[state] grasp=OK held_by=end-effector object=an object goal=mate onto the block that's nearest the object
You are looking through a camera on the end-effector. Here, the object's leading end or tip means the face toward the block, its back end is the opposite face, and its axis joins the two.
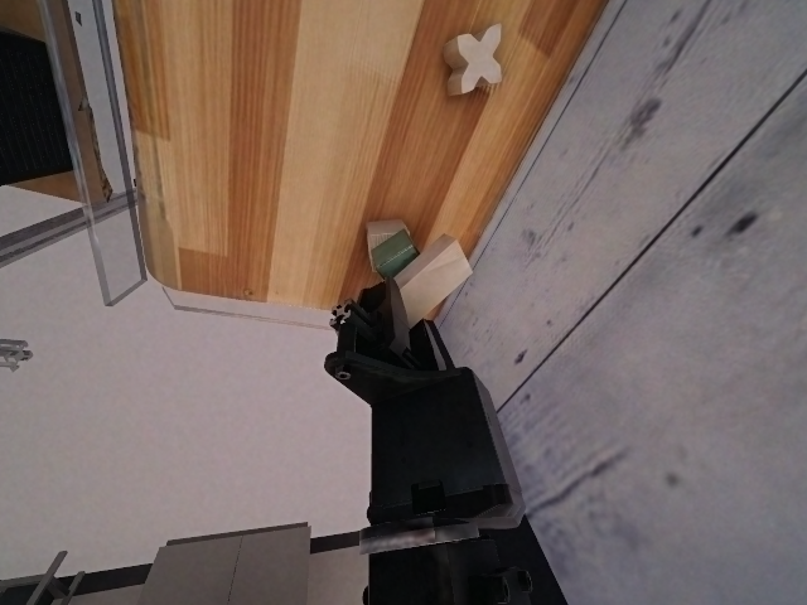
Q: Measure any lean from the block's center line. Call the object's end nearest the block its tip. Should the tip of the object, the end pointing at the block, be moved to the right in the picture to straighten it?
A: Yes
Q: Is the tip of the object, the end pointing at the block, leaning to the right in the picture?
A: No
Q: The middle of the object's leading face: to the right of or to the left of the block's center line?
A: left
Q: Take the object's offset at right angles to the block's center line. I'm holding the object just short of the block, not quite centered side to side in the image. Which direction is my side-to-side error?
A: Leftward.
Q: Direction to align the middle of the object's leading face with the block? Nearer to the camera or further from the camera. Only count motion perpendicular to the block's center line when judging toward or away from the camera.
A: nearer
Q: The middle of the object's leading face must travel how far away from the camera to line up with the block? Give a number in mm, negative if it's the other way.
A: -8
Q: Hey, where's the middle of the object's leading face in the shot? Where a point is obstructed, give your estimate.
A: [401, 295]
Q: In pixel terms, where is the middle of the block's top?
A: [405, 272]
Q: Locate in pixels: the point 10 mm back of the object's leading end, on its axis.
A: [408, 302]
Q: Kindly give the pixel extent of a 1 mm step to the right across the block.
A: 1.5
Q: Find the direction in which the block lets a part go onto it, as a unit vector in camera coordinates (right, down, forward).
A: [-0.21, -0.58, 0.79]
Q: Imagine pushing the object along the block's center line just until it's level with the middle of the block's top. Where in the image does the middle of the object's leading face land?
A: [397, 285]
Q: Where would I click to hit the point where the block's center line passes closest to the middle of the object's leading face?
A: [409, 281]
